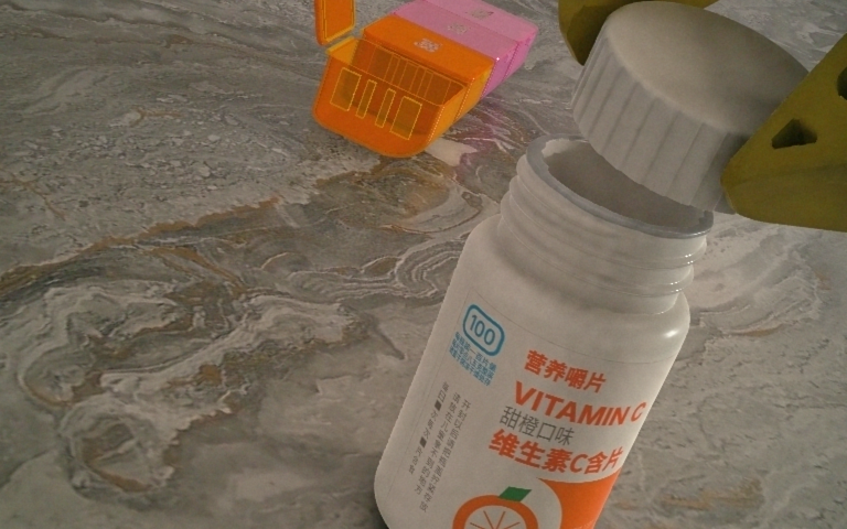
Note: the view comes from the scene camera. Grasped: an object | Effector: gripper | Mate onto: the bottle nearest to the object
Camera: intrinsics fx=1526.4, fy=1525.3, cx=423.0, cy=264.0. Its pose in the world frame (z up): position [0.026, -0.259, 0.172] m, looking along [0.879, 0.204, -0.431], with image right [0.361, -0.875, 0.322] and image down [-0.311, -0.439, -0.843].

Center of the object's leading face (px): (682, 138)
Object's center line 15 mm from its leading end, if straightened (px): (717, 60)

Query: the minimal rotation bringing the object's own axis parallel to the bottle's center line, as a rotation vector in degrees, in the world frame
[-3, 11, 0]
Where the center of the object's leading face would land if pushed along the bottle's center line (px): (657, 192)

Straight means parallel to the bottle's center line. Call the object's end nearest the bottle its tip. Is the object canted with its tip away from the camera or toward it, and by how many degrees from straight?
Tip away from the camera, 11°
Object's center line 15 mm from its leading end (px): (718, 67)

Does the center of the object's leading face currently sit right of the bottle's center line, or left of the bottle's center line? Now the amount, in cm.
Right, 0.65 cm

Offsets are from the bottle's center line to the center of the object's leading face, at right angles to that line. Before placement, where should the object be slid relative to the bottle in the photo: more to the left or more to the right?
It should be slid more to the left.

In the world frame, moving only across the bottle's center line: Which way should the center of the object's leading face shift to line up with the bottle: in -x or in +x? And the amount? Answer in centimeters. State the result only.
-x, 0.23 cm

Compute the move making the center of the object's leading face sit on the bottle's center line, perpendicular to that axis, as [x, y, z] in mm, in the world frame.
[-2.3, 6.3, 0.0]
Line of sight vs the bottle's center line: 70°

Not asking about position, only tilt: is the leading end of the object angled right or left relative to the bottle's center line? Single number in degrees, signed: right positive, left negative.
-2

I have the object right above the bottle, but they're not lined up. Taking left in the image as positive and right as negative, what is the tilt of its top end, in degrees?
-2°
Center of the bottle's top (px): (622, 181)
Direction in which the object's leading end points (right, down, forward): [-0.30, 0.74, 0.60]

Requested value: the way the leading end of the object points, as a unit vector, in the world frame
[0.19, 0.06, -0.98]
